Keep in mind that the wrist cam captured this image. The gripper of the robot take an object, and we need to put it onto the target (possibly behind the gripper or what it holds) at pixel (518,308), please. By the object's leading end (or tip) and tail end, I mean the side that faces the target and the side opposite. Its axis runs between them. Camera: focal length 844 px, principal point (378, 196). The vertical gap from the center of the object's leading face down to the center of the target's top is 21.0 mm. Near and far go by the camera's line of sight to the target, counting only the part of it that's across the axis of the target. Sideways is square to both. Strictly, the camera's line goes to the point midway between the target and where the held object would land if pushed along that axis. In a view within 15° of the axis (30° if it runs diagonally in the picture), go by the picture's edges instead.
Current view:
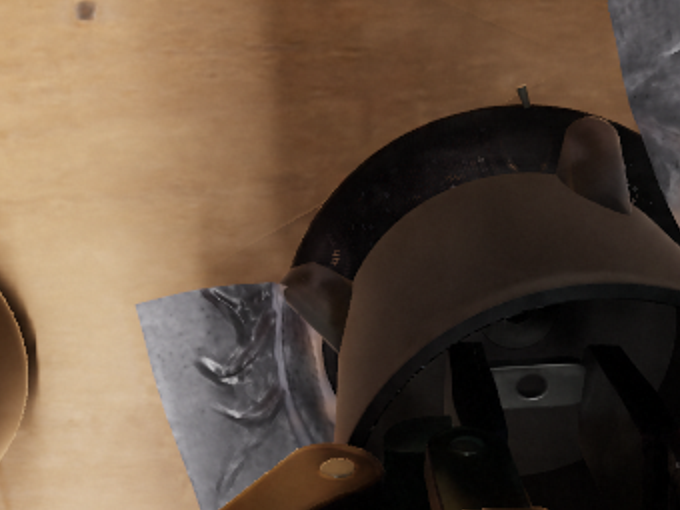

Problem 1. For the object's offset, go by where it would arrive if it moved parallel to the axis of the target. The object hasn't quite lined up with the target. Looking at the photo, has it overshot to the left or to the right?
It has overshot to the left.

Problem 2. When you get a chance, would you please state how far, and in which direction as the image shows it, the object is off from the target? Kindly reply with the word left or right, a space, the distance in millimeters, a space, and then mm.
left 4 mm

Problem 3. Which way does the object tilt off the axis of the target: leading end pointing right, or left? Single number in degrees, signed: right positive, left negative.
+3.1

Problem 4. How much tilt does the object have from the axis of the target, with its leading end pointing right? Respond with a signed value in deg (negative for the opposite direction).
+3.1

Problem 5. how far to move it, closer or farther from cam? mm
closer, 5 mm

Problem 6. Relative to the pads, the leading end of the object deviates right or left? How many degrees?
Hard to tell from this view: somewhere between 17.0° left and 15.0° right. I'd look again from closer, or from another side.
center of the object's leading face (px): (529, 378)
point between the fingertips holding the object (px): (529, 390)
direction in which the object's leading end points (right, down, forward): [0.00, -0.36, 0.93]
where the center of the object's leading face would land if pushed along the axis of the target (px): (511, 334)
